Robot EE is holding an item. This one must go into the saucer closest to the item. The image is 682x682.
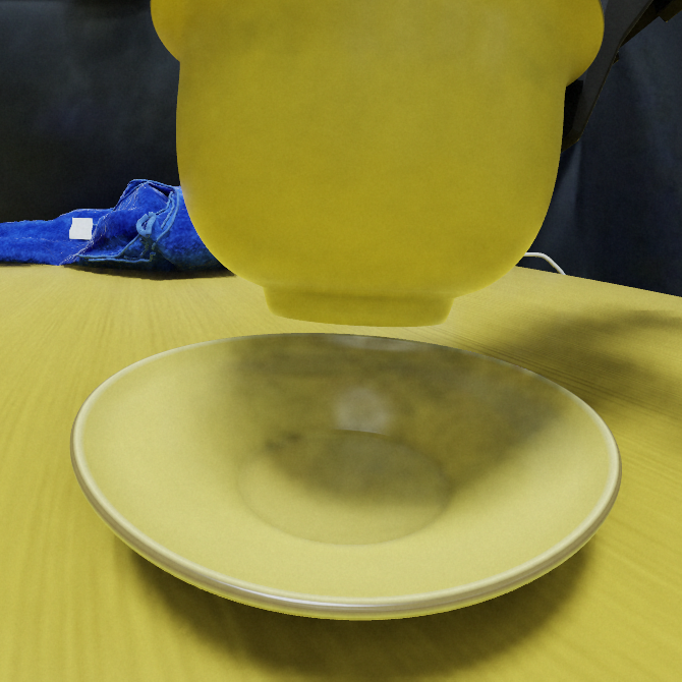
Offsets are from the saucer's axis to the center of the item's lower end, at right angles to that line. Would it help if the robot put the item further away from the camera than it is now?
No

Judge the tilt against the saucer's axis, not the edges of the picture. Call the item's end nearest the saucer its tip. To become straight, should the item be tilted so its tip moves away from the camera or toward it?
It should be tilted so its tip moves away from the camera.

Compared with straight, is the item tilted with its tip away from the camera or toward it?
It's tilted with its tip toward the camera.
